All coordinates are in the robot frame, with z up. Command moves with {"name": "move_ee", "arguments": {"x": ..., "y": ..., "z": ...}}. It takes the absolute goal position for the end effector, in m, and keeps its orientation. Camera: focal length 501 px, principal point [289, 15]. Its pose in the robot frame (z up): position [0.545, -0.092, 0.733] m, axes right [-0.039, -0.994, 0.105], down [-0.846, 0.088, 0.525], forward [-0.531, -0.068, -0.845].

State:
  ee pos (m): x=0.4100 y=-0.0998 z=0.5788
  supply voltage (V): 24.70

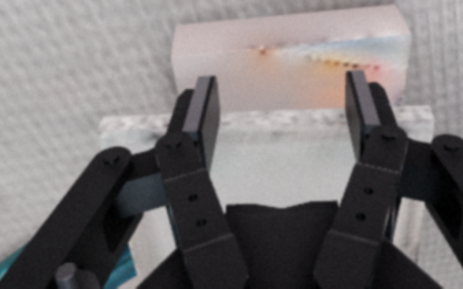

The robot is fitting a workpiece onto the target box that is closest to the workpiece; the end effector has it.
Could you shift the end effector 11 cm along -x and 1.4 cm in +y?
{"name": "move_ee", "arguments": {"x": 0.3000, "y": -0.0858, "z": 0.5788}}

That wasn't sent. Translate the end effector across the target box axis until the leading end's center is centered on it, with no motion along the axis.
{"name": "move_ee", "arguments": {"x": 0.4142, "y": -0.1157, "z": 0.5788}}
